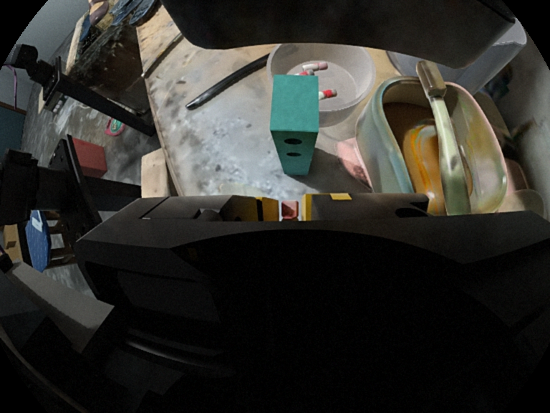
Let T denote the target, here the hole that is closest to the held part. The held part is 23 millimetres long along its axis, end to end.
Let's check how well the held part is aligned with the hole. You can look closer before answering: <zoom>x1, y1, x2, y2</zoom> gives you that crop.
<zoom>220, 100, 360, 240</zoom>
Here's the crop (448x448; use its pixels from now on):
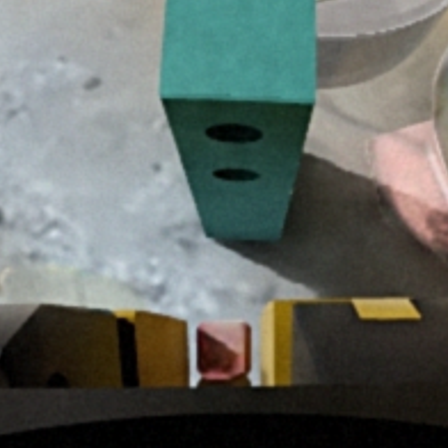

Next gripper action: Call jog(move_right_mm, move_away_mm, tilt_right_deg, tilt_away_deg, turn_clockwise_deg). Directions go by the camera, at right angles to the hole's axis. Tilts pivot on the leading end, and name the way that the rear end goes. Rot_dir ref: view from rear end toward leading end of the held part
jog(0.1, -2.0, -4, -6, 0)

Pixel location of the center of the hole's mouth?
(233, 133)

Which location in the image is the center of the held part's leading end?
(223, 321)

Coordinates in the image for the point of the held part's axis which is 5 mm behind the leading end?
(224, 355)

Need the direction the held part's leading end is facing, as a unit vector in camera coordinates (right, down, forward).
[-0.02, -1.00, -0.08]

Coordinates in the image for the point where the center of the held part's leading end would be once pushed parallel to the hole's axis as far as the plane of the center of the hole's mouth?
(233, 137)

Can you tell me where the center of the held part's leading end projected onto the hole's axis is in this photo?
(224, 320)
